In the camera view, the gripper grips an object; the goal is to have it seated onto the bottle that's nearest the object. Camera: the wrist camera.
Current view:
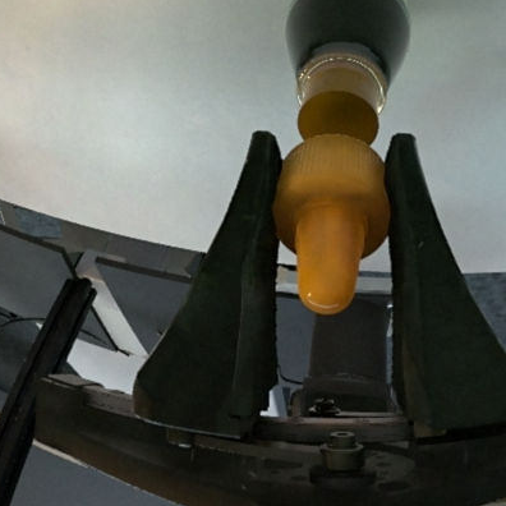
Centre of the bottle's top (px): (337,125)
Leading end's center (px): (333,181)
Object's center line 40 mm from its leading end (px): (326,283)
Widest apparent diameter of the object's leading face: 110 px
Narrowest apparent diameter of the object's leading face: 90 px
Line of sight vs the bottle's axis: 36 deg
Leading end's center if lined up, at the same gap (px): (333,165)
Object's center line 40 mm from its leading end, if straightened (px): (322,301)
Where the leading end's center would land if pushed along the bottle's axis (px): (337,141)
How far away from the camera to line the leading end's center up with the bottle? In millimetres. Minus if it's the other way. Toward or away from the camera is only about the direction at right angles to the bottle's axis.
-6.1
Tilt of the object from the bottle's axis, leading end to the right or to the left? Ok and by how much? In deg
Left, 1 deg
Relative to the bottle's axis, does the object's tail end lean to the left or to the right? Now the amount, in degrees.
Right, 1 deg
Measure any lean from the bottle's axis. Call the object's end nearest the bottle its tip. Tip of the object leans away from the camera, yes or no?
Yes
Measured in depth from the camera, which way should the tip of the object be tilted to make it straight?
Toward the camera
